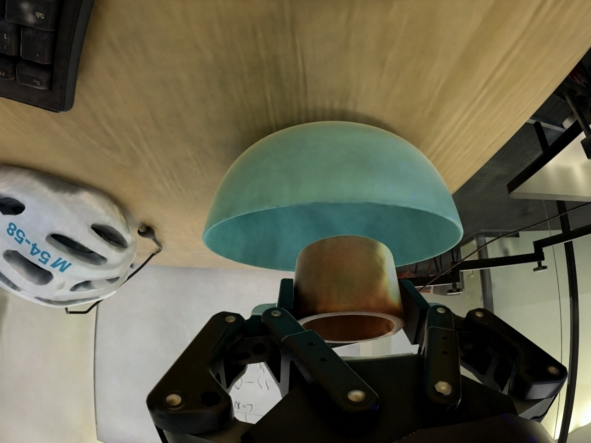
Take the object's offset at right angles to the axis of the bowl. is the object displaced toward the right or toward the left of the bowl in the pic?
toward the right

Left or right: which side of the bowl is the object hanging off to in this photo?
right

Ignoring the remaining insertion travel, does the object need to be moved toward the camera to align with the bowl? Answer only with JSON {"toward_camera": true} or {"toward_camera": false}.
{"toward_camera": false}

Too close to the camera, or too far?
Too close.

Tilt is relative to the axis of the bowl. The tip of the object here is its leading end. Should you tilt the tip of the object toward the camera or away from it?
toward

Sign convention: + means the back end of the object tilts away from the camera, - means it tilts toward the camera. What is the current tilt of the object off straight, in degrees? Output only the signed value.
-18

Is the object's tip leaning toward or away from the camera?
It's leaning away from the camera.
